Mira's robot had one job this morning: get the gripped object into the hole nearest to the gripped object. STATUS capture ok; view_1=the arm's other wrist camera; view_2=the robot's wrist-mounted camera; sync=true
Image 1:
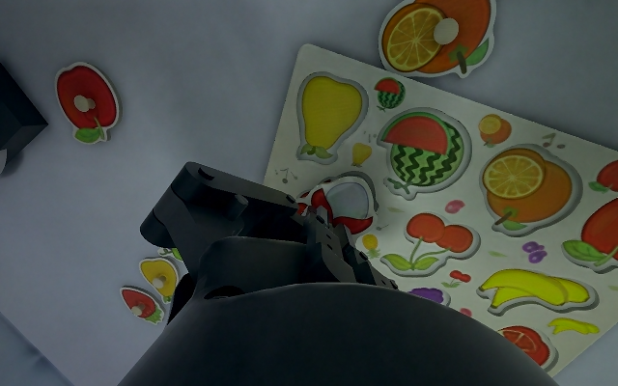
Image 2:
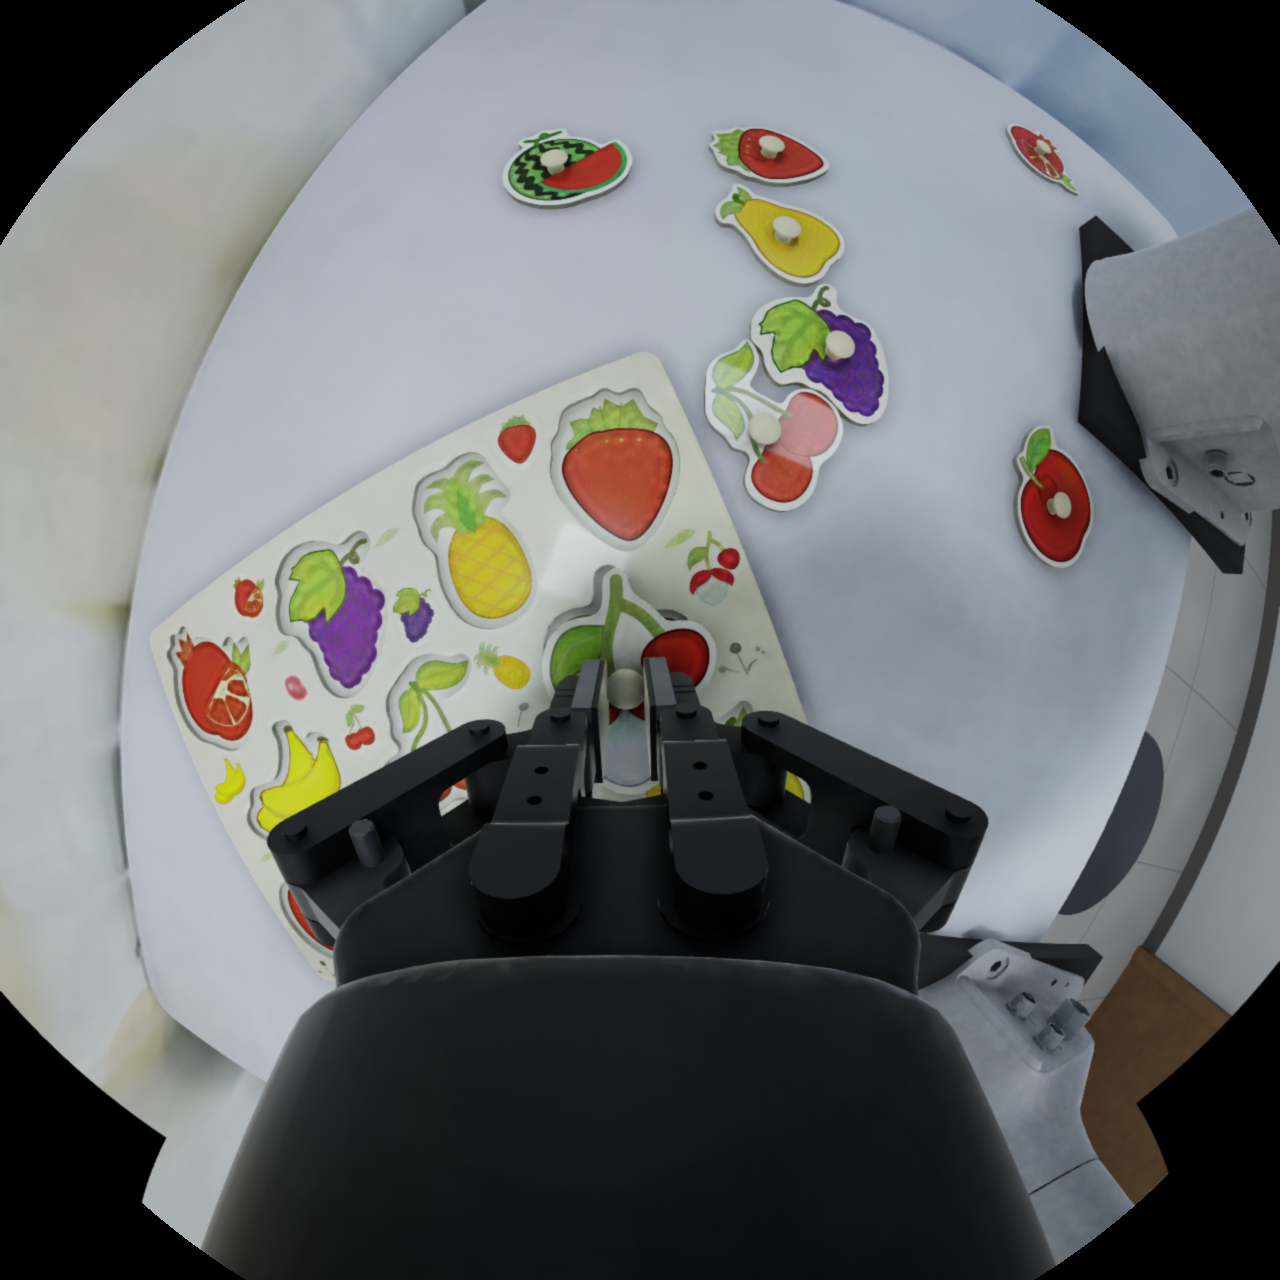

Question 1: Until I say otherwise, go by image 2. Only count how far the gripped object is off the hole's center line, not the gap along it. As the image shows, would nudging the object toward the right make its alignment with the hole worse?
Yes
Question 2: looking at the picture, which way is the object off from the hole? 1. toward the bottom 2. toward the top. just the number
1
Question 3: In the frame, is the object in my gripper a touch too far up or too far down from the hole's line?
down
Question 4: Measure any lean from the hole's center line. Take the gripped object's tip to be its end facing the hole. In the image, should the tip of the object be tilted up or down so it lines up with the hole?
down
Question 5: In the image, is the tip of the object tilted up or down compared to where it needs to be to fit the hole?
up
